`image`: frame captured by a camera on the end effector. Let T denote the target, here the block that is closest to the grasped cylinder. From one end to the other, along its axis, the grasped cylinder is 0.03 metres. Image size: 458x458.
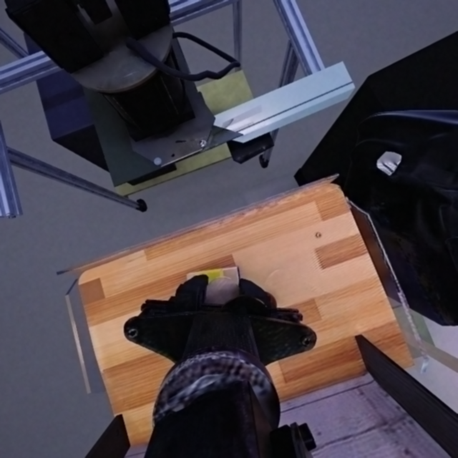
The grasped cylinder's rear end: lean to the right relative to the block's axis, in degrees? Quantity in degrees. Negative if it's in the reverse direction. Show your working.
Leading end at (222, 292)
30 mm back along its center line: (222, 296)
If it were straight, that would be at (218, 301)
The difference has a component of 4.0 px to the right
At about 1.3 px/mm, that's 4.0 / 1.3 = 3.1 mm
Its rear end leans asin(3.1 / 30) = 6° that way, so its leading end points to the left
=> 6
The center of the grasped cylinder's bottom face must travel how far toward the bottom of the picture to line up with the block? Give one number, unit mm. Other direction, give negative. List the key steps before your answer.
Leading end at (222, 292), block at (208, 287)
Gap along the axis ≈ 23.5 mm
Pushed straight on, it lands at (224, 287)
Its miss has a component of 0.6 px toward the bottom of the picture
Scale that way ≈ 1.0 px/mm
Offset = 0.6 / 1.0 = 0.6 mm
=> -0.6
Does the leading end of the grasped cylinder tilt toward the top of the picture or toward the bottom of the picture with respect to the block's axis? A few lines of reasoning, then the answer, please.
Leading end at (222, 292)
30 mm back along its center line: (222, 296)
If it were straight, that would be at (218, 301)
The difference has a component of 4.4 px toward the top of the picture
At about 1.34 px/mm, that's 4.4 / 1.34 = 3.3 mm
Its rear end leans asin(3.3 / 30) = 6° that way, so its leading end points toward the bottom of the picture
=> Down
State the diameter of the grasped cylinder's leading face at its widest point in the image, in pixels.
34
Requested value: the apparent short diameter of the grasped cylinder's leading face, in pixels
32
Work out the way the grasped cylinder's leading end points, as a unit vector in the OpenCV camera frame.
[-0.04, 0.20, 0.98]
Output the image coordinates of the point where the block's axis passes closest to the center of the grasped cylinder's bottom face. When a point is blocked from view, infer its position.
(204, 291)
